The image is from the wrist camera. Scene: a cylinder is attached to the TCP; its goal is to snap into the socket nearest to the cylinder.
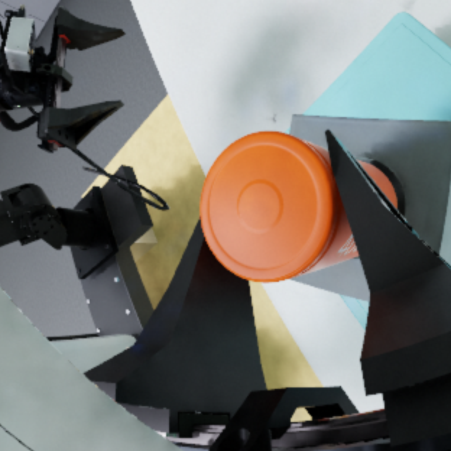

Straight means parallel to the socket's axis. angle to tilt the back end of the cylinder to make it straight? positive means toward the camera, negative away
-4°
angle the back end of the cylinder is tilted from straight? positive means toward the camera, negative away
+4°
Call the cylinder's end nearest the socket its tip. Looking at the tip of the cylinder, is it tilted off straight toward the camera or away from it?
Away
